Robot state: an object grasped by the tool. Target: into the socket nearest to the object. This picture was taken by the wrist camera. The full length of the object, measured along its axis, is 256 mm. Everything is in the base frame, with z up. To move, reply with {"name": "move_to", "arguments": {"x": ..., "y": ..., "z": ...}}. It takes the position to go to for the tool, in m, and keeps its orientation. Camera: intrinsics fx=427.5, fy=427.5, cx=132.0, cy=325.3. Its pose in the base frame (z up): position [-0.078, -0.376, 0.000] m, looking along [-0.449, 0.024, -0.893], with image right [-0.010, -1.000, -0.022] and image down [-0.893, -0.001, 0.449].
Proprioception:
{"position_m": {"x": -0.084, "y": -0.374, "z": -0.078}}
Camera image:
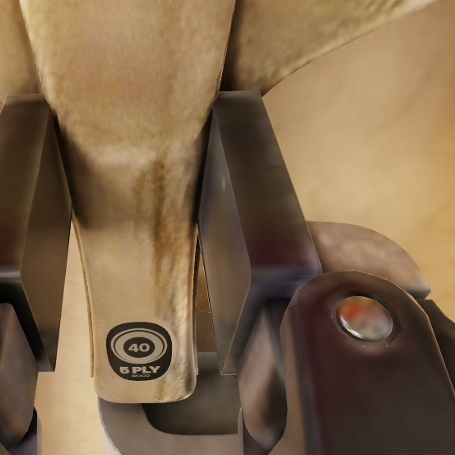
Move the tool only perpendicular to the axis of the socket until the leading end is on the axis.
{"name": "move_to", "arguments": {"x": -0.087, "y": -0.392, "z": -0.072}}

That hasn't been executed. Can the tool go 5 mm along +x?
{"name": "move_to", "arguments": {"x": -0.079, "y": -0.374, "z": -0.078}}
